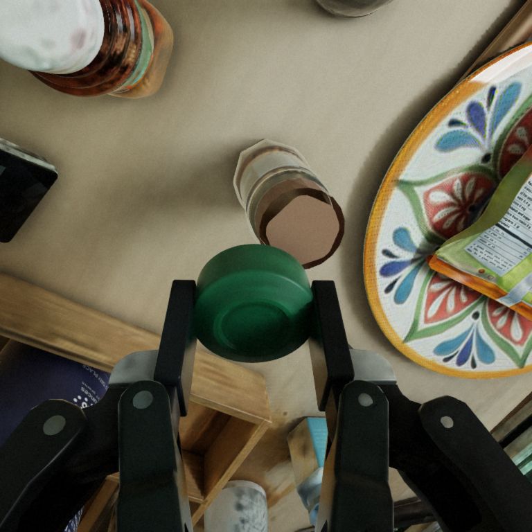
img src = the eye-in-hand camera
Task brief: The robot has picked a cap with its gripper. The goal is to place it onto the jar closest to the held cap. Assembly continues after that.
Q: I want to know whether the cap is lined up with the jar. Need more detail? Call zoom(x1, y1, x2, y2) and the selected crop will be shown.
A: zoom(70, 110, 390, 430)
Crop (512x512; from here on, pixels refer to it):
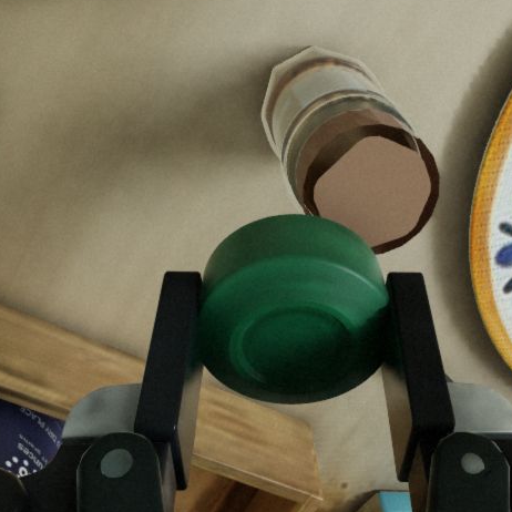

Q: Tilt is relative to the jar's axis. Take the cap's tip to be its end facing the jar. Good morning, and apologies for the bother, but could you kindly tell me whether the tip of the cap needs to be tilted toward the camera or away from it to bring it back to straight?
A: Away

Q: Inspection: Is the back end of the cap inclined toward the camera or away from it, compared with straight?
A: The back end is inclined 9° away from the camera.

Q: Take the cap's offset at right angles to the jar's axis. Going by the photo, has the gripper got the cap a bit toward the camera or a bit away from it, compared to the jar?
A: A bit away from the camera, 4.3 mm.

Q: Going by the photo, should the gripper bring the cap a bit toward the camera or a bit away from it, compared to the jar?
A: A bit toward the camera, 4.3 mm.

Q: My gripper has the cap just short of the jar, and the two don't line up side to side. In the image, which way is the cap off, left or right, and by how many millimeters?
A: Left, 25.6 mm

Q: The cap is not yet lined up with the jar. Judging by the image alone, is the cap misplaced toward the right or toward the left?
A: Toward the left

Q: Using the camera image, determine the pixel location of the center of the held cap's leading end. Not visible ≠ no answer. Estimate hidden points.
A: [293, 288]

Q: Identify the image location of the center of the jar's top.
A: [373, 195]

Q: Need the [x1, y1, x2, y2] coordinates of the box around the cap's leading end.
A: [202, 212, 382, 352]

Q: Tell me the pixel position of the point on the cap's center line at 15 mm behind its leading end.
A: [294, 335]

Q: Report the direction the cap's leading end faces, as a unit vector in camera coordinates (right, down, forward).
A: [-0.05, -0.59, 0.81]

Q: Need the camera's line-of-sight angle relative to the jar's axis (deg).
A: 24°

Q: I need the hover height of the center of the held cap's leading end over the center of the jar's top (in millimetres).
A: 23.1 mm
